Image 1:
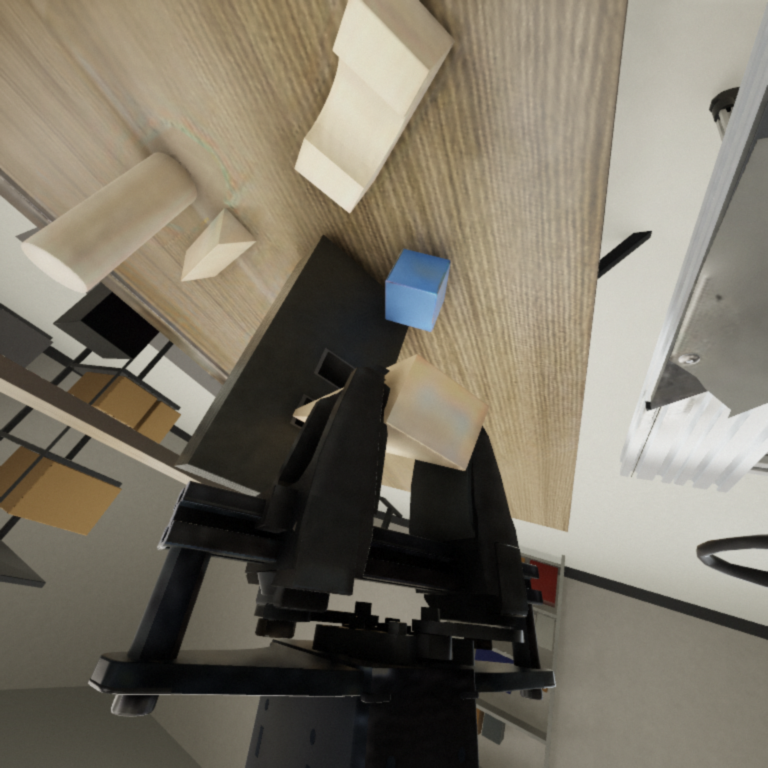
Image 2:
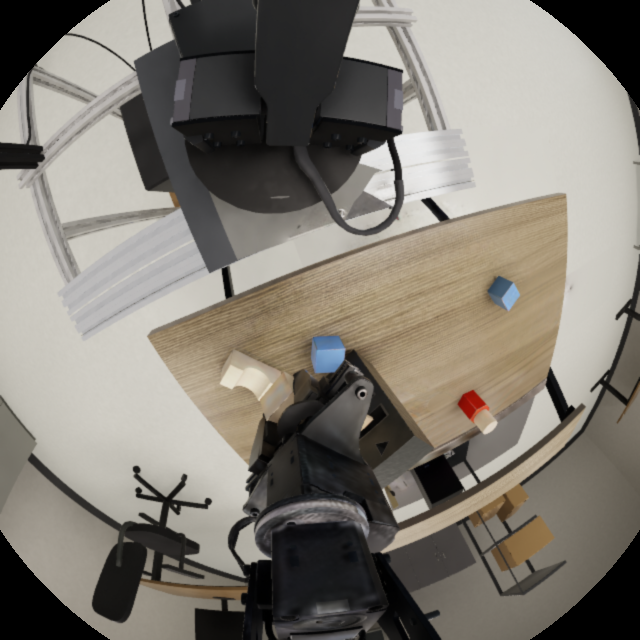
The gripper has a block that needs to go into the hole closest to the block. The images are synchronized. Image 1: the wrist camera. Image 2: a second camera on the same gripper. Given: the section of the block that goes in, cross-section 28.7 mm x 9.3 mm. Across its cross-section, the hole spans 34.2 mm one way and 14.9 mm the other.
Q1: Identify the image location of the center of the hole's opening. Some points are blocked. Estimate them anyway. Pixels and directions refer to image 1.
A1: (328,425)
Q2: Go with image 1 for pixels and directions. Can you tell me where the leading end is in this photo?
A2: (319,426)
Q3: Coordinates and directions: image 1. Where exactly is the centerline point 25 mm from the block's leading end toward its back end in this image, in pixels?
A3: (340,424)
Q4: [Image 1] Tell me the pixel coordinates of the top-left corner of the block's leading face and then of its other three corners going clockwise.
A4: (295,408), (345,435), (341,442), (291,416)
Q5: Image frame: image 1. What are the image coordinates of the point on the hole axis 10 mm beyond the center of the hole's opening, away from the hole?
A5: (338,423)
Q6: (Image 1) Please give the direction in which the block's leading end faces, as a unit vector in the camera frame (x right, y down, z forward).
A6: [-0.52, 0.13, 0.85]
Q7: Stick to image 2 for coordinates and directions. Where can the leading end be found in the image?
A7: (361,429)
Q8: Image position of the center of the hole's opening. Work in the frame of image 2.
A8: (368,423)
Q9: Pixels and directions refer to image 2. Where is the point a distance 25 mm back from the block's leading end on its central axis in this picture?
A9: (342,422)
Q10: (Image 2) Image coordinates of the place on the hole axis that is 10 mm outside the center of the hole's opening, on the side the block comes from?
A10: (362,419)
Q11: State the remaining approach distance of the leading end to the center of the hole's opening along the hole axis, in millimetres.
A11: 4.9 mm
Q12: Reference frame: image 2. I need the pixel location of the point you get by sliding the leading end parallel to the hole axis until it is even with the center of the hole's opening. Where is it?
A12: (365,431)
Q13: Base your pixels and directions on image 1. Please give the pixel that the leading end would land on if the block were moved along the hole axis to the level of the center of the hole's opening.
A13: (314,427)
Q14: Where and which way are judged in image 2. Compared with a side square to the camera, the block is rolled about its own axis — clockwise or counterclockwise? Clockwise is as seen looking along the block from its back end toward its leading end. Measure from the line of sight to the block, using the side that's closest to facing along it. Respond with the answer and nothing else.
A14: clockwise
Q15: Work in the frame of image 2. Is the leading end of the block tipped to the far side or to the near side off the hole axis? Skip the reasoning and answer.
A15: far side
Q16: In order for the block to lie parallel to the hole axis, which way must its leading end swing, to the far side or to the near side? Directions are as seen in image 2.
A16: near side
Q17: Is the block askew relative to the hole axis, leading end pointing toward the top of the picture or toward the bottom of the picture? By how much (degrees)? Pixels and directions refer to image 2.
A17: 7° up
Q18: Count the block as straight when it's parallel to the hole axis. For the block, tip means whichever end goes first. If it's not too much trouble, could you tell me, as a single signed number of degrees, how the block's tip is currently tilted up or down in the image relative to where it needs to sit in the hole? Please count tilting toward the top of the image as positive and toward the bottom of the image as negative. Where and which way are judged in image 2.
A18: +7°
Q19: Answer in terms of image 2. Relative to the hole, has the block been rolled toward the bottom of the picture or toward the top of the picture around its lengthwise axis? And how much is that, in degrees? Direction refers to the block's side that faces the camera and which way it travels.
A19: 0°
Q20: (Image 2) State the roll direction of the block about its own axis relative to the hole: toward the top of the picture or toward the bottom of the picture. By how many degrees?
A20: 0°
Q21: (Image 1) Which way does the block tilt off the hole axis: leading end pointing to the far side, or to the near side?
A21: far side
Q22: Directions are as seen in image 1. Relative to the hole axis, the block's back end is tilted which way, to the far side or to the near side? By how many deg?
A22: 8° to the near side
